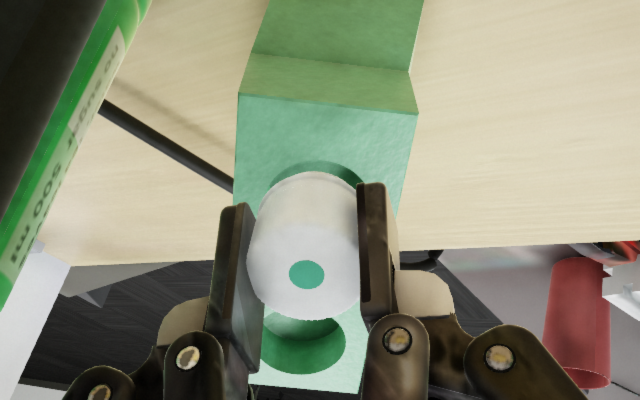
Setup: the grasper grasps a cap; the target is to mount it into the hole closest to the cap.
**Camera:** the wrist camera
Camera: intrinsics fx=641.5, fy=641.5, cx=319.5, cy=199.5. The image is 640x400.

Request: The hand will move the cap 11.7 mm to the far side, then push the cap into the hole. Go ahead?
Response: Not yet. Tilt the cap's rear end 3 deg right and 2 deg to the far side, pivoting on its leading end. Then make that move, and slide it straight in.
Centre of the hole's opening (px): x=317, y=207
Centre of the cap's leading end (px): x=315, y=211
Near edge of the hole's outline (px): x=319, y=160
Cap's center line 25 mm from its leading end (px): x=307, y=265
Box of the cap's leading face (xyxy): [269, 171, 361, 249]
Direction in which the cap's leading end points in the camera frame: [0.07, -0.51, 0.86]
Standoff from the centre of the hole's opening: 19.9 mm
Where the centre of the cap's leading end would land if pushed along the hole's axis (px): x=317, y=175
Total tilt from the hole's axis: 4 deg
